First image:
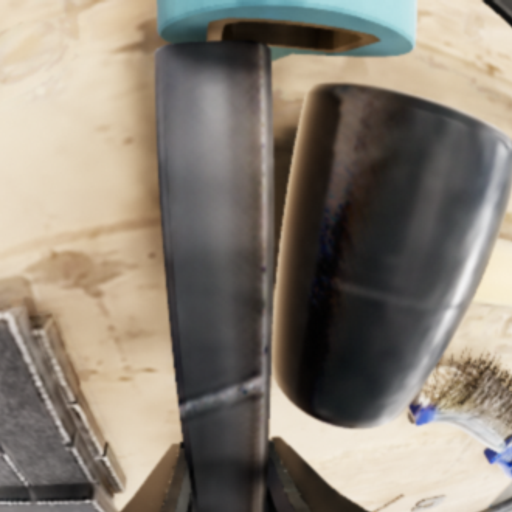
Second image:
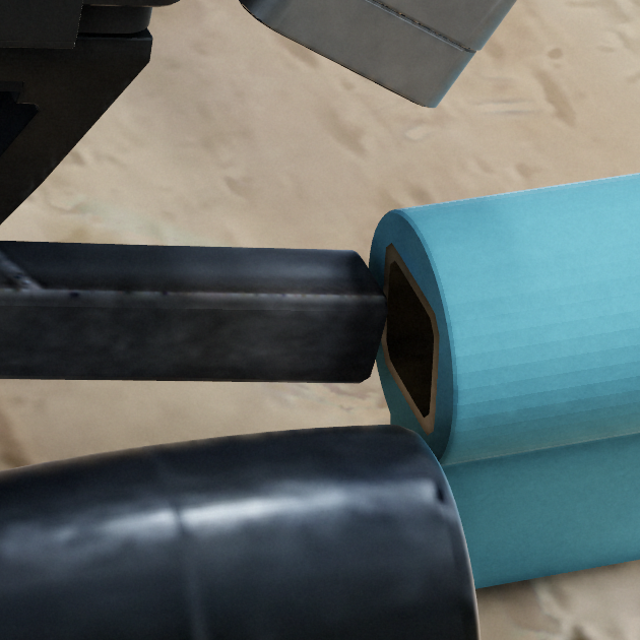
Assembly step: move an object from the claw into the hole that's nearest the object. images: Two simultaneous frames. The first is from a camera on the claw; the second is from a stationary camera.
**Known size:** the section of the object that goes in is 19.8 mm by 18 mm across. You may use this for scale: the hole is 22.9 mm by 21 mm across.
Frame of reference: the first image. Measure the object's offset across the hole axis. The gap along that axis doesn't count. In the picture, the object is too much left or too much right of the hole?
Too much left

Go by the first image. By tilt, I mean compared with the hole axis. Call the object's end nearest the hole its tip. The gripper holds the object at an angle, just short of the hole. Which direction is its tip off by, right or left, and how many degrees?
Left, 1.7 degrees

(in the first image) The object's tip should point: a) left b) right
b

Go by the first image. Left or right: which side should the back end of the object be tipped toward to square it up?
Left

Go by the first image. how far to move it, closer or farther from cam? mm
closer, 1.6 mm

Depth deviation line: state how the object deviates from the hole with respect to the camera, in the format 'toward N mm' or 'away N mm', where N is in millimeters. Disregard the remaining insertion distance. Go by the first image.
away 1.6 mm

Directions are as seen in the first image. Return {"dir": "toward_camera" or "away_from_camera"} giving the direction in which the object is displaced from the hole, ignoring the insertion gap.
{"dir": "away_from_camera"}

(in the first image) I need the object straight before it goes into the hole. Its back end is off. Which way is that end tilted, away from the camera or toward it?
Toward the camera.

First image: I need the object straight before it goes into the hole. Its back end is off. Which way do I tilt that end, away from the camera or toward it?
Away from the camera.

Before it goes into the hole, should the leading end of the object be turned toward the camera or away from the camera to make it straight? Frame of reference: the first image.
toward
